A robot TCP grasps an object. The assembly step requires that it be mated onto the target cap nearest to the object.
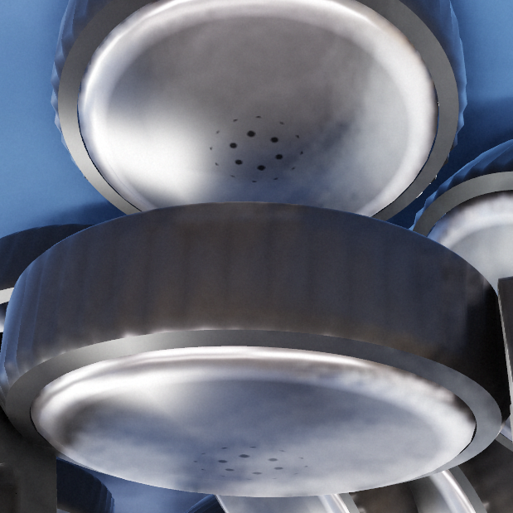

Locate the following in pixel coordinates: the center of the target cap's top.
(256, 151)
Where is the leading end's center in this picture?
(255, 331)
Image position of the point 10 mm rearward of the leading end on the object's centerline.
(252, 410)
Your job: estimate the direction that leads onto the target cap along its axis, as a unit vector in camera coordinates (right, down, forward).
[0.03, -0.81, 0.58]
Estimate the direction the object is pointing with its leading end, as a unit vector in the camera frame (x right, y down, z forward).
[0.03, -0.88, 0.47]
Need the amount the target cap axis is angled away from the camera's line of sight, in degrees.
45
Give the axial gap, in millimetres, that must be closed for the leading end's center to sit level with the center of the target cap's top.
27.3 mm
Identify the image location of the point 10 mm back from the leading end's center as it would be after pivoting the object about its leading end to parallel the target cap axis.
(252, 405)
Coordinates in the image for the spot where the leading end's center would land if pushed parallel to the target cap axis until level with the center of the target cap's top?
(260, 164)
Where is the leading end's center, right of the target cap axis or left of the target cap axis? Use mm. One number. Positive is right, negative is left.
0.6
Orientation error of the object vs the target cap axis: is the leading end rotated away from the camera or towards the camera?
towards
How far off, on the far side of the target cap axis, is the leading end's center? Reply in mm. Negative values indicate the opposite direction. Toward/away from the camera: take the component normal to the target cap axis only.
2.5
